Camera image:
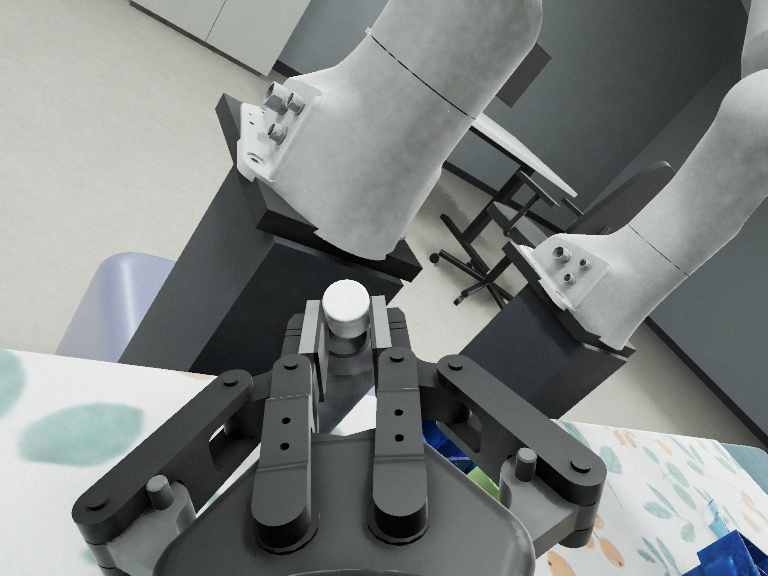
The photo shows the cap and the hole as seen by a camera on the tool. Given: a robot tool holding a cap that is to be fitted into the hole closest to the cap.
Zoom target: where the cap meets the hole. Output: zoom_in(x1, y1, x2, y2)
zoom_in(290, 260, 400, 370)
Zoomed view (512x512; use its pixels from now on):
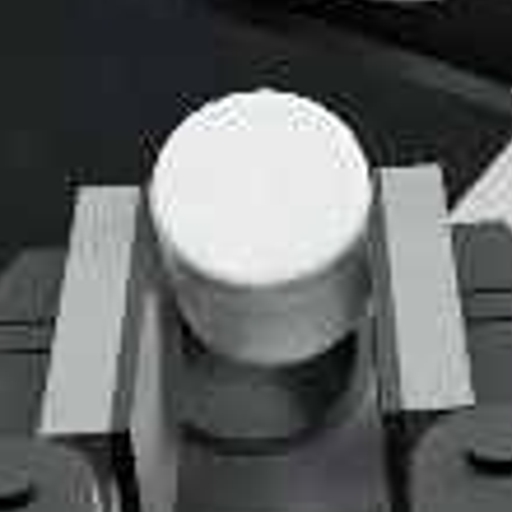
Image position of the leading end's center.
(273, 271)
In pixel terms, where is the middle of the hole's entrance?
(250, 344)
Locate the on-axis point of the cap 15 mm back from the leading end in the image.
(261, 201)
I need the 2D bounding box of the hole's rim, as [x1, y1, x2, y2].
[141, 255, 357, 439]
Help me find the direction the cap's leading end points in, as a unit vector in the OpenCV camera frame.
[0.00, 0.44, 0.90]
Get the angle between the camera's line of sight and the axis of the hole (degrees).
32°
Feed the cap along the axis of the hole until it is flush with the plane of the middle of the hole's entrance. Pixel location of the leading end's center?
(268, 340)
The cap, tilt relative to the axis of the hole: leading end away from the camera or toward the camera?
Away
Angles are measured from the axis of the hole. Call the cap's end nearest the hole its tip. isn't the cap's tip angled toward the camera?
no
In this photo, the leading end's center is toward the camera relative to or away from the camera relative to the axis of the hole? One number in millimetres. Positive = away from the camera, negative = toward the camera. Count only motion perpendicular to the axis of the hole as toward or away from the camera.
1
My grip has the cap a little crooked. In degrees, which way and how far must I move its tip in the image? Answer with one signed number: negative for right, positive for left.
5°
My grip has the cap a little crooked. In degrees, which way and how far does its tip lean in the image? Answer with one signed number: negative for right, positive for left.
-5°
